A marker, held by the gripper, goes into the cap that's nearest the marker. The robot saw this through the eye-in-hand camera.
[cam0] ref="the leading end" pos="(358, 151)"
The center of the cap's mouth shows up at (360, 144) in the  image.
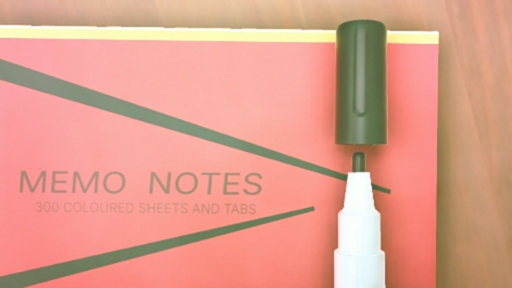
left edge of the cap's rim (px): (339, 144)
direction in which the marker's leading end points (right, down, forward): [0.00, -1.00, 0.01]
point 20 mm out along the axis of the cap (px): (360, 214)
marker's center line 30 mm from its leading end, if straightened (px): (358, 254)
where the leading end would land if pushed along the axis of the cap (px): (358, 144)
